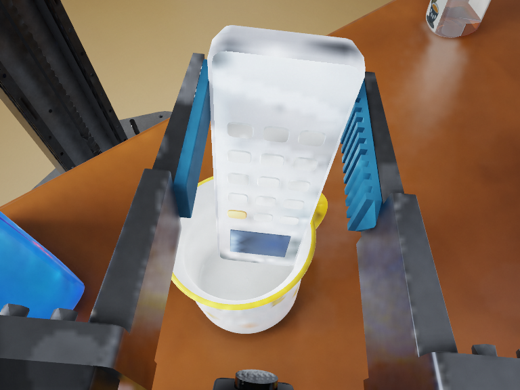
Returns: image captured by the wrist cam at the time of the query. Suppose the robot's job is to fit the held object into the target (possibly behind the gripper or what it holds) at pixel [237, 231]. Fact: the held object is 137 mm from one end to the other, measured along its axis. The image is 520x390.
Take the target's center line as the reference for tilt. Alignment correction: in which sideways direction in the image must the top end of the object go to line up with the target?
Left

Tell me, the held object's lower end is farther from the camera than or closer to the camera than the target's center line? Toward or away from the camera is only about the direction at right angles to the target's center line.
closer

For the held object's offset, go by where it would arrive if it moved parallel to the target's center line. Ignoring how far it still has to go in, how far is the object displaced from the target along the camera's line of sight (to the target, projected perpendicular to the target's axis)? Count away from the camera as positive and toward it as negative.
-26.6 mm

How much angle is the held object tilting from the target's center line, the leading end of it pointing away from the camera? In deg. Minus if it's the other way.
1

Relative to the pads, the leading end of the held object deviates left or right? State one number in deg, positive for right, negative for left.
0
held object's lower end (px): (256, 254)
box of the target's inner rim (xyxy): [164, 173, 310, 303]
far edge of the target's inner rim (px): (230, 174)
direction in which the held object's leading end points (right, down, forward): [-0.07, 0.56, 0.82]
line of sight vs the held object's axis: 25°
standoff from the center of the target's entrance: 16.2 mm
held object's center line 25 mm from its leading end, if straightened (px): (254, 234)
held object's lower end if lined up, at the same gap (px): (235, 218)
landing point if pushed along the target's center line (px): (257, 266)
